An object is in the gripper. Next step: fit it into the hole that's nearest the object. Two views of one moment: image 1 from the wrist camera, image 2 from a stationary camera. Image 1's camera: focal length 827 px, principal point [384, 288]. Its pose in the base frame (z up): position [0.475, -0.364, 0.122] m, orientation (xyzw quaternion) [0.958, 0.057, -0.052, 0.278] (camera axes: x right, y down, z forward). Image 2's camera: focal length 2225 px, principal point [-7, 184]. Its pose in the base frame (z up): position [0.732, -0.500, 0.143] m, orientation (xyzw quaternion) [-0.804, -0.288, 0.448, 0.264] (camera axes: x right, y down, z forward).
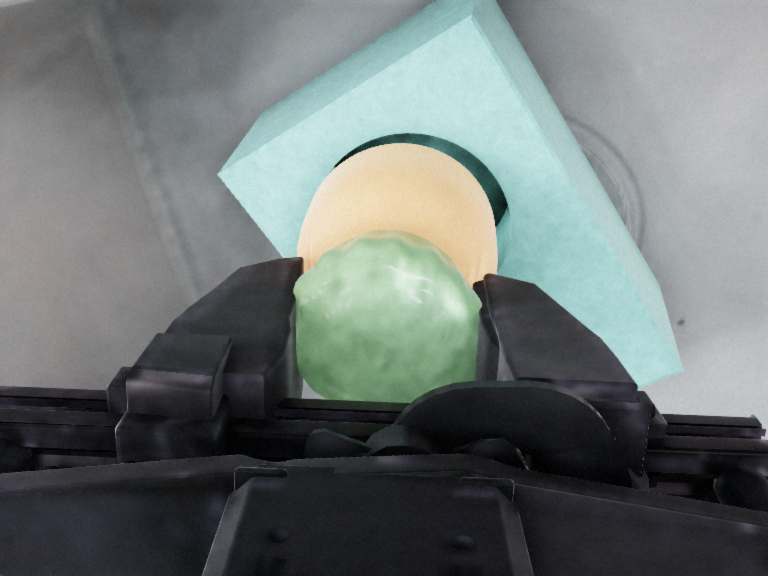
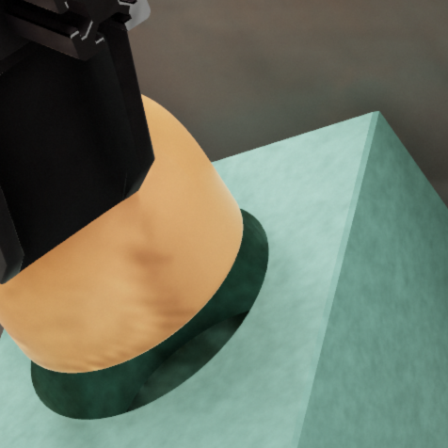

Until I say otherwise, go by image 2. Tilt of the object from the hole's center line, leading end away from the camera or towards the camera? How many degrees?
1.4° away
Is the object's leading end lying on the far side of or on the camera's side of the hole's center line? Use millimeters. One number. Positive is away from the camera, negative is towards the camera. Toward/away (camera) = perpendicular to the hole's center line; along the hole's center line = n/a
1.9
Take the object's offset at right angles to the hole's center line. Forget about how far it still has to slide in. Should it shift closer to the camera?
Yes
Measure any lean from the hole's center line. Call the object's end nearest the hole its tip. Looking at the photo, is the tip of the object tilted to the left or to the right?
To the left.
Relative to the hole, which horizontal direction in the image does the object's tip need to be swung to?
Right
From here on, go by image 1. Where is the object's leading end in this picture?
[401, 232]
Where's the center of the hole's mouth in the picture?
[412, 227]
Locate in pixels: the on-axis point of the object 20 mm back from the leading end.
[393, 280]
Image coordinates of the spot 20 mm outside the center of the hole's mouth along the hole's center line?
[401, 277]
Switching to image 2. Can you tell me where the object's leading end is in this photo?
[127, 277]
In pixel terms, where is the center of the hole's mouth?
[146, 309]
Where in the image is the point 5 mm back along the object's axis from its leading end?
[110, 253]
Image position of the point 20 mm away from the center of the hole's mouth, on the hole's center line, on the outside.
[69, 214]
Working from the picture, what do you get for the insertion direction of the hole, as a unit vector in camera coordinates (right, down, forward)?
[0.57, 0.68, 0.46]
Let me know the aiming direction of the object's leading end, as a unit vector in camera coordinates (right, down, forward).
[0.51, 0.71, 0.48]
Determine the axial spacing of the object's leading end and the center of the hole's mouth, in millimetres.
4.8
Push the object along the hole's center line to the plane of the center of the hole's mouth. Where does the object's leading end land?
[146, 300]
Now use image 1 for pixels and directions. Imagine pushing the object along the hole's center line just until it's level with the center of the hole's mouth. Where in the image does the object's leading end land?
[404, 221]
